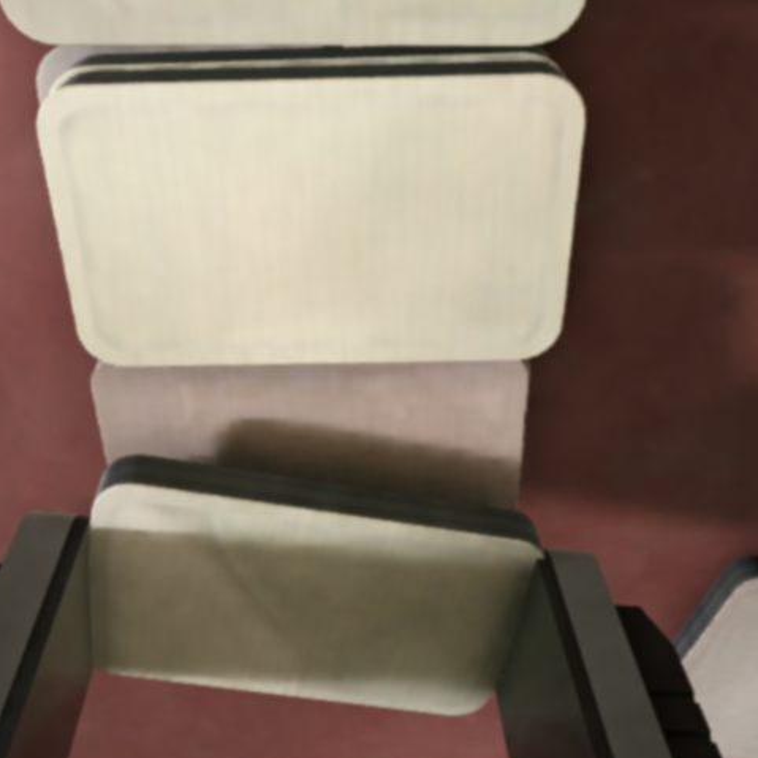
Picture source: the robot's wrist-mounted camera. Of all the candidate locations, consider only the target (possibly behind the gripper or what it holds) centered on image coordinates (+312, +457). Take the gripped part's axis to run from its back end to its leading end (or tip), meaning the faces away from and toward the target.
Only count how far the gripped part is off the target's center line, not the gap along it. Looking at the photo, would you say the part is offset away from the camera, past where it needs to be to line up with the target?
Yes

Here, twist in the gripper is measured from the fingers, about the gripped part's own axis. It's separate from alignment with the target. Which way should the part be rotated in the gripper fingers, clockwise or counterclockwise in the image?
Counterclockwise

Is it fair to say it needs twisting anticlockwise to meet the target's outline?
Yes

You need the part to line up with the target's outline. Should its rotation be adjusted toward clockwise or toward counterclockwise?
It should be adjusted toward counterclockwise.

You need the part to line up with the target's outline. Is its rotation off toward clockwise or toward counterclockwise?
It's off toward clockwise.
